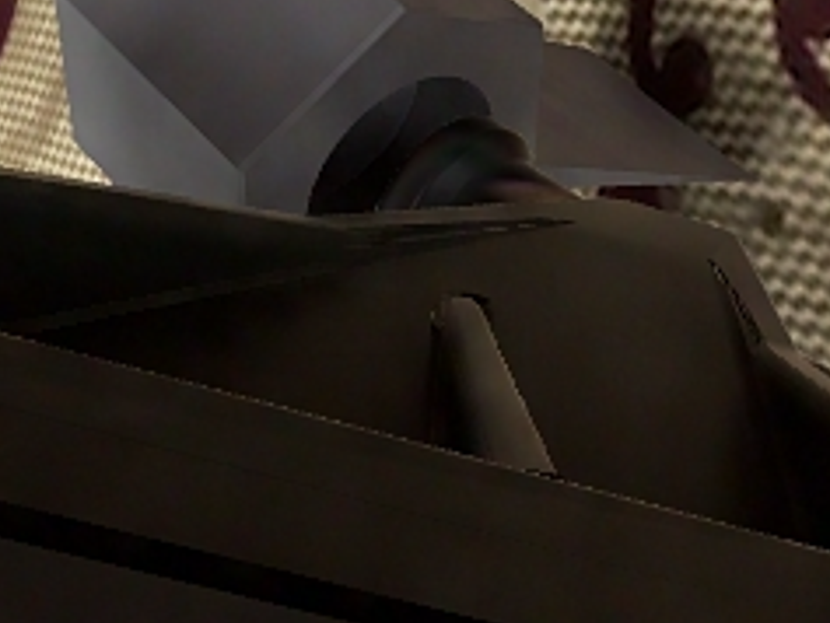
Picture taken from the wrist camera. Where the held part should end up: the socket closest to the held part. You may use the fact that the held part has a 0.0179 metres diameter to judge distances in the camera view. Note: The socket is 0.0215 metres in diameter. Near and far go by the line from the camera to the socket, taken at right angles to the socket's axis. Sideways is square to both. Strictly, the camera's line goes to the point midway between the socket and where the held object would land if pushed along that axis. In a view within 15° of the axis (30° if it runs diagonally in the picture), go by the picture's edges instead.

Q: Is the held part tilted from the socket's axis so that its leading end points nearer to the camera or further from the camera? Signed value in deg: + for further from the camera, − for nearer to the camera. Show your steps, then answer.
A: If it were straight, the held part would be seen about 56° from end-on
It's seen about 59° from end-on
Its tail end leans 59 - 56 = 3° further from the camera, so its leading end points nearer to the camera
=> -3
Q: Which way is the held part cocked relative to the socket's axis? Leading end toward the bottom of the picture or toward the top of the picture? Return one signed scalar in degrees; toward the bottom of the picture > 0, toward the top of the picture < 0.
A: +7
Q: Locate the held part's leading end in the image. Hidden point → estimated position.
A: [435, 197]
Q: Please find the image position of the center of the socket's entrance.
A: [402, 175]
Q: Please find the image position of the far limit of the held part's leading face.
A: [470, 230]
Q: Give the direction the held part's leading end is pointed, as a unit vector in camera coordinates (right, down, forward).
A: [-0.76, -0.40, 0.51]
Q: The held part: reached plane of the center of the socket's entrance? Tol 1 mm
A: No
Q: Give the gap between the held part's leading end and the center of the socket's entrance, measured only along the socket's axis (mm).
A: 4.7
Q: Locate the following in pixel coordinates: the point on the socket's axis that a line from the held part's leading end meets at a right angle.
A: [433, 203]
